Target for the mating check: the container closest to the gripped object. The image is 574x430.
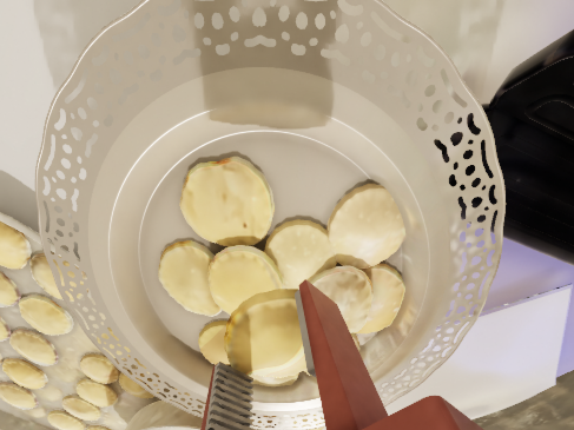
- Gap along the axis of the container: 68.3 mm
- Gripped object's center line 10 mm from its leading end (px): (278, 355)
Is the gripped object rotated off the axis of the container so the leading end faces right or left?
Left
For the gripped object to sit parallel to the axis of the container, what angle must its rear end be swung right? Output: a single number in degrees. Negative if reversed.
-7
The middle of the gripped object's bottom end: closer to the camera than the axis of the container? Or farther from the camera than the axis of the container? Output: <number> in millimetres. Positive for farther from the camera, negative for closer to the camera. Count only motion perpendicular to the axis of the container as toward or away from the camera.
-15.5
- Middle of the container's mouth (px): (259, 294)
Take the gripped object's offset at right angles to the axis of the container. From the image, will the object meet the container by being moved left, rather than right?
Yes
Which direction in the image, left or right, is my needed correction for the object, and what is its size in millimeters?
Left, 13.6 mm
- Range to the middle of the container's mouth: 19.5 cm
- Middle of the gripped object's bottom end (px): (277, 339)
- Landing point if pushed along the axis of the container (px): (282, 277)
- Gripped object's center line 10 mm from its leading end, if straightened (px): (276, 353)
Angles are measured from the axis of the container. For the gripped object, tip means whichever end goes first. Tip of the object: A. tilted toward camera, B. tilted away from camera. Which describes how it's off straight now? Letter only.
A
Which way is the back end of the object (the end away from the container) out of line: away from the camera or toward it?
Away from the camera
